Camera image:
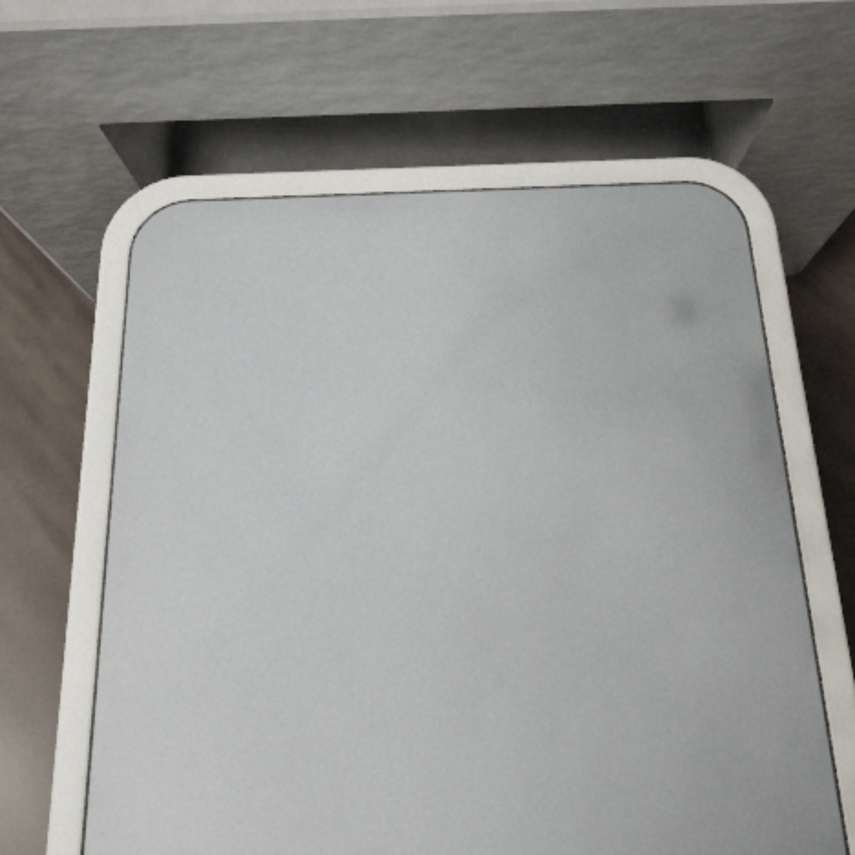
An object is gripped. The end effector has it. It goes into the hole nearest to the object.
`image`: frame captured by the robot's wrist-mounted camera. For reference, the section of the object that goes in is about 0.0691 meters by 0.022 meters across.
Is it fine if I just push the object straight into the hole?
Yes. It's lined up and straight, so guide it straight in.
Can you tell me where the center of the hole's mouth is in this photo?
(440, 167)
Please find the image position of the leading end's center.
(439, 210)
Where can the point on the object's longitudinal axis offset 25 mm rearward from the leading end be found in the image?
(448, 421)
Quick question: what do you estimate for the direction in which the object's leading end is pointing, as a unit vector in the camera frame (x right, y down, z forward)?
[-0.04, -0.94, 0.34]
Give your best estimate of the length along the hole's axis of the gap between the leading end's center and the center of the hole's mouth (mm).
5.5 mm
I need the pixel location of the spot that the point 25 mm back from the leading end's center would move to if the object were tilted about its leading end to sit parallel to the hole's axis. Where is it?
(447, 422)
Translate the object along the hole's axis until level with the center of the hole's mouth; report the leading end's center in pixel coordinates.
(438, 168)
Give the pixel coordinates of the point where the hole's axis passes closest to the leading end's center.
(442, 209)
